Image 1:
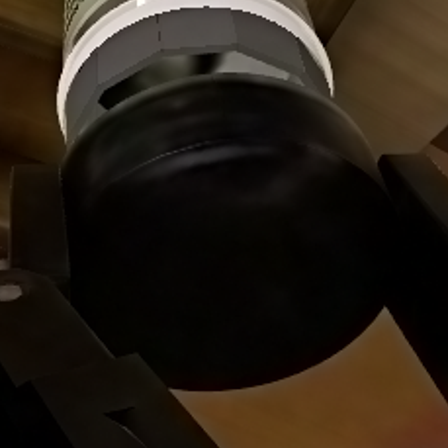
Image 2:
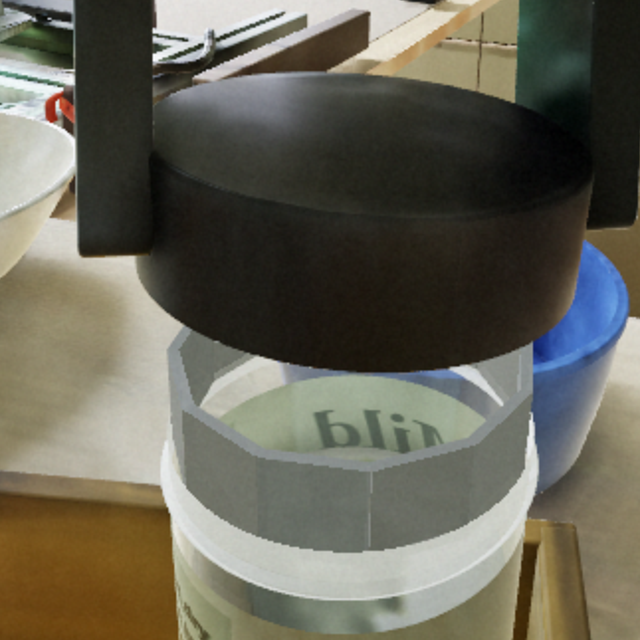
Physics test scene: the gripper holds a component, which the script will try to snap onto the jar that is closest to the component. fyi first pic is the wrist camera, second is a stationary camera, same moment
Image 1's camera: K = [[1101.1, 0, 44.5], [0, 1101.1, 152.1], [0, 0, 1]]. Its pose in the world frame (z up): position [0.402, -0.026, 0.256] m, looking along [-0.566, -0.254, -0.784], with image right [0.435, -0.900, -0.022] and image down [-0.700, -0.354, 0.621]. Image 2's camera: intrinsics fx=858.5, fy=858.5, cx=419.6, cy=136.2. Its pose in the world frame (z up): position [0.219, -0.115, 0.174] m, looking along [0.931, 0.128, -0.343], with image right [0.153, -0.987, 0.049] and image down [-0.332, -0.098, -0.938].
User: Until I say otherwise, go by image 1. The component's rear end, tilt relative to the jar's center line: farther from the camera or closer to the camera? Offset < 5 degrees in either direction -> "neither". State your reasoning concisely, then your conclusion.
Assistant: If it were straight, the component would be seen about 42° from end-on
It's seen about 42° from end-on
Its rear end leans 42 - 42 = 0°
Answer: neither

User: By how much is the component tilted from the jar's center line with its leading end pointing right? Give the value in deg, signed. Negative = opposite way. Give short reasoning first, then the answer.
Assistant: Leading end at (211,208)
10 mm back along its center line: (221,251)
If it were straight, that would be at (217,252)
The difference has a component of 4.0 px right
At about 6.76 px/mm, that's 4.0 / 6.76 = 0.6 mm
Its rear end leans asin(0.6 / 10) = 3° that way, so its leading end points left
Answer: -3
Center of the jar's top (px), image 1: (201,158)
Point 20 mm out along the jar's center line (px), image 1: (213,241)
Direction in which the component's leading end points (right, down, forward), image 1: [-0.04, -0.61, 0.79]
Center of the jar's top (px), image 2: (355,342)
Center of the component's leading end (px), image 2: (360,251)
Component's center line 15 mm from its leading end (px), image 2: (370,133)
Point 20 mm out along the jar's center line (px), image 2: (359,196)
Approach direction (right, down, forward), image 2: [-0.05, 0.94, 0.34]
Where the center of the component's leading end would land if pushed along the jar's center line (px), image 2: (357,341)
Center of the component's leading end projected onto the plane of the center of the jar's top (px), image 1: (204,157)

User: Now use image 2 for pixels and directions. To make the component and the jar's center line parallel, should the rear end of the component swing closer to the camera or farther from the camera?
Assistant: Closer

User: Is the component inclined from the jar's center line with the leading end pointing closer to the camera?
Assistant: Yes
